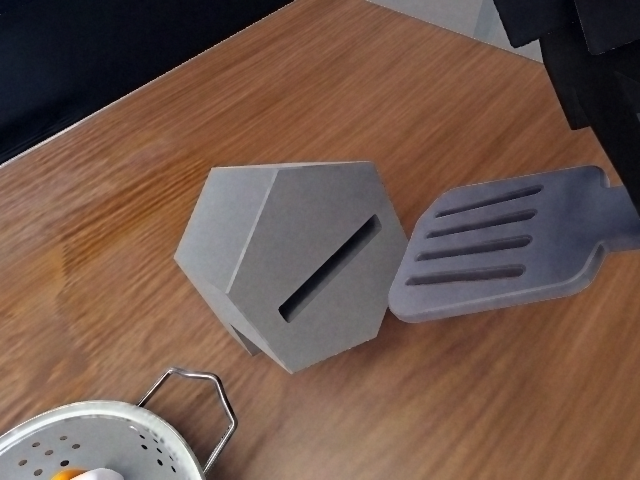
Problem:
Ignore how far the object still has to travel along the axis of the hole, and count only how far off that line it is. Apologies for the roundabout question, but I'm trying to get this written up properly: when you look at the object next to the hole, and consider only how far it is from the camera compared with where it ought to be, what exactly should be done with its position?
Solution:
Move it closer to the camera
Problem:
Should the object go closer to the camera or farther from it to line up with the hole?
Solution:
Closer
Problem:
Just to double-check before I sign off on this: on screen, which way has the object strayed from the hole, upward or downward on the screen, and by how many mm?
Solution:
Upward, 8 mm
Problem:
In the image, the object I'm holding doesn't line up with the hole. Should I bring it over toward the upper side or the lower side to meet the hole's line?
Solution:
lower
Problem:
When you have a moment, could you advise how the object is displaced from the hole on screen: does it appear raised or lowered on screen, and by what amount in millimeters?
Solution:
Raised, 8 mm
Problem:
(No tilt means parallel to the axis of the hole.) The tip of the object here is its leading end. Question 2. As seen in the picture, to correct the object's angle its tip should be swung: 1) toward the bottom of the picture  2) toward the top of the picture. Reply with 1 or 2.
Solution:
2
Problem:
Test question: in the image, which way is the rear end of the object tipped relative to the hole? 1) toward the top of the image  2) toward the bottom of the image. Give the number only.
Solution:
1
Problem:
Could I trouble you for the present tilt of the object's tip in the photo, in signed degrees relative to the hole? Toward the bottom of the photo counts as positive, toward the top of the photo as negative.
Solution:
+18°
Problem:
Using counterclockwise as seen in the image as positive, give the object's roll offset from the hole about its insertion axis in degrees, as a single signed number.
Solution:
8
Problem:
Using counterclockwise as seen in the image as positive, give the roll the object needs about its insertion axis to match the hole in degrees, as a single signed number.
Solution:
-8
